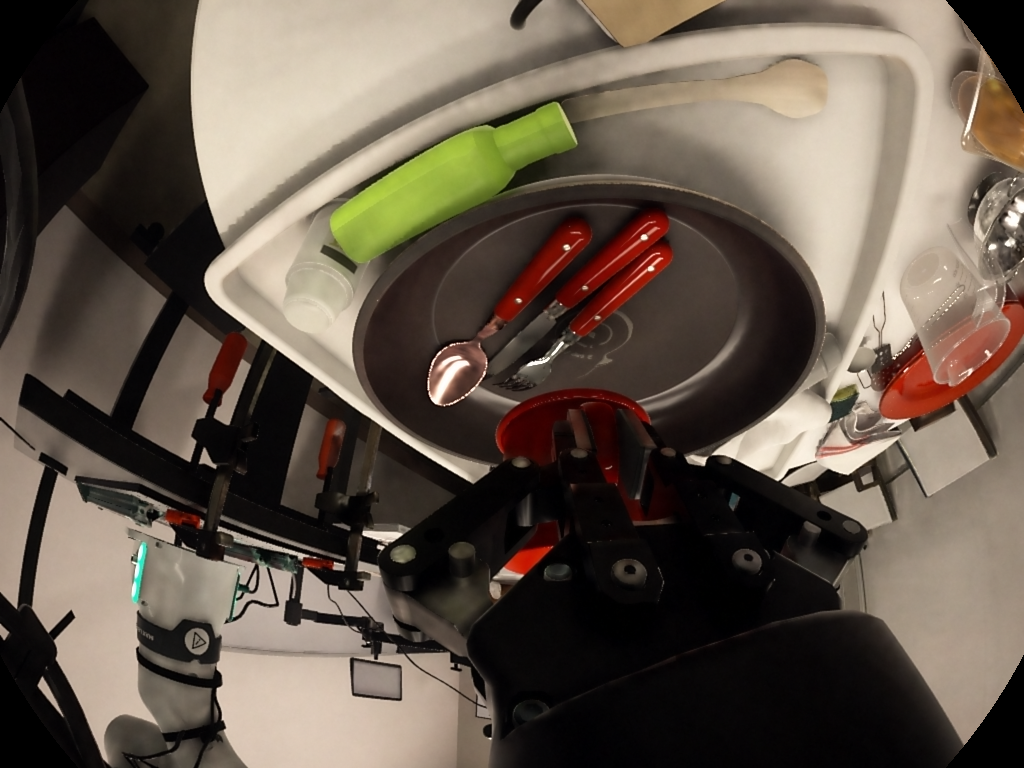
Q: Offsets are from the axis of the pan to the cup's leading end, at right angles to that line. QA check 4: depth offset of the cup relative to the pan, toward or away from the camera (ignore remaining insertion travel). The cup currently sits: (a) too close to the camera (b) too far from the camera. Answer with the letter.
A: a
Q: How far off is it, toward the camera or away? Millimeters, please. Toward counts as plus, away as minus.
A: +15 mm
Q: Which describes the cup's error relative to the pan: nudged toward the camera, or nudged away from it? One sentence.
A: It's nudged toward the camera.
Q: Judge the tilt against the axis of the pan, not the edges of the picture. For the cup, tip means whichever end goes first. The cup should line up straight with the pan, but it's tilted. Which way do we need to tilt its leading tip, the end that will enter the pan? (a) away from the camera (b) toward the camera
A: b
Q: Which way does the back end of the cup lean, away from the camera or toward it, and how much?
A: Toward the camera, 6 degrees.
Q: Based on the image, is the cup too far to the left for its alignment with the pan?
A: Yes
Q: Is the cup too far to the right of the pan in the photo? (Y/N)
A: N
